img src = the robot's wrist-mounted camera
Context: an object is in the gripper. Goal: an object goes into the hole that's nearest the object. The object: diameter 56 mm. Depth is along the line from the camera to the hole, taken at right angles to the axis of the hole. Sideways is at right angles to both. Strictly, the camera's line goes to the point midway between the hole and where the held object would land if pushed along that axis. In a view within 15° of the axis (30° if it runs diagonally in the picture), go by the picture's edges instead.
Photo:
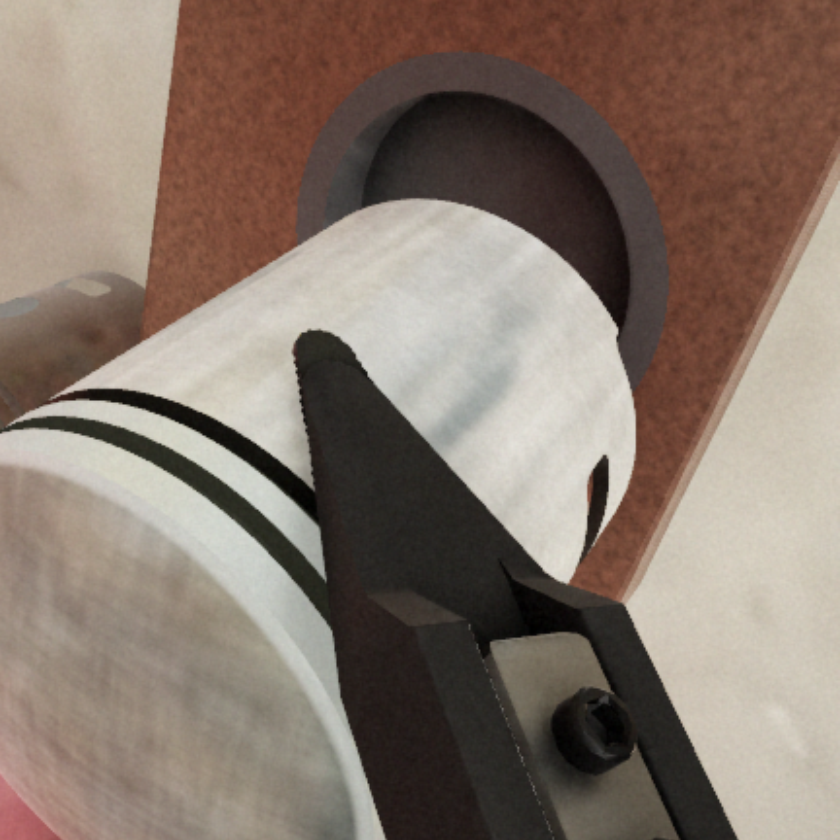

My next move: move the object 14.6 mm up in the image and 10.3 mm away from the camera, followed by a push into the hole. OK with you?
Not yet. Swing the object's tail end 4° up in the image, pivoting on its leading end. Then make that move, and push it straight in.

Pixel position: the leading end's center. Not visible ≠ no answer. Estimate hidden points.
(445, 392)

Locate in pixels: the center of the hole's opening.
(464, 266)

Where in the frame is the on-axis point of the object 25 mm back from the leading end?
(353, 481)

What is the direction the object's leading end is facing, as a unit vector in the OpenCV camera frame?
[0.52, -0.44, 0.73]

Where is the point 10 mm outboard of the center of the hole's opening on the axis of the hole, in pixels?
(435, 283)

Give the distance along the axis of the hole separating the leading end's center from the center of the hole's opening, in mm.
37.9

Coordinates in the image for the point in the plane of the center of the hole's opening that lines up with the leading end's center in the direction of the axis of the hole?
(556, 308)

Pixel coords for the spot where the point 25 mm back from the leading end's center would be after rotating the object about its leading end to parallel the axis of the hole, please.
(346, 468)
